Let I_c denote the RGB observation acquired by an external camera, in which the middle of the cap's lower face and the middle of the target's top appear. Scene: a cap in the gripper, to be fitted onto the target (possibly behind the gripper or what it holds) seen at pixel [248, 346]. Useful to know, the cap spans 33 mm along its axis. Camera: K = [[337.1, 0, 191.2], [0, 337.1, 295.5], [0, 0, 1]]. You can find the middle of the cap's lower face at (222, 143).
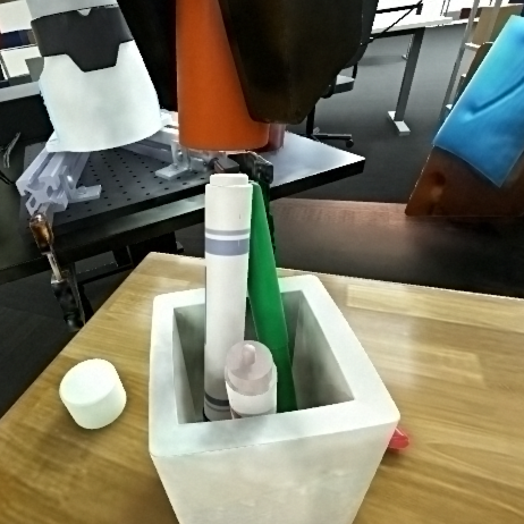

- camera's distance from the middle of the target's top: 8.6 cm
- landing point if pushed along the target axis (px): (234, 326)
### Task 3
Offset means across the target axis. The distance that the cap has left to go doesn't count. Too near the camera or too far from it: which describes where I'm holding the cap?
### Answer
Too far from it.
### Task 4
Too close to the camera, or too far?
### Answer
Too far.
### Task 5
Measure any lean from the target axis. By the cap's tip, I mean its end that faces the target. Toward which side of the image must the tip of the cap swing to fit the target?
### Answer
Right
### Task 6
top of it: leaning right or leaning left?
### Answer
right
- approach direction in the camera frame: [0.13, 0.77, 0.63]
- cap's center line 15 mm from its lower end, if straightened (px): (215, 39)
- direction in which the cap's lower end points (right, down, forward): [0.01, 0.84, 0.55]
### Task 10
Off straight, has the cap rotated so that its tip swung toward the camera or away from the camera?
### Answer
Toward the camera
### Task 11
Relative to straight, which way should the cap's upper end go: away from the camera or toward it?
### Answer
Its upper end should go toward the camera.
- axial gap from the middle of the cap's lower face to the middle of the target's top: 46.5 mm
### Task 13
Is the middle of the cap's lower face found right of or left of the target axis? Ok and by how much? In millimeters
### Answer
left, 3.2 mm
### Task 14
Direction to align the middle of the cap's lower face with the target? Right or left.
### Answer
right
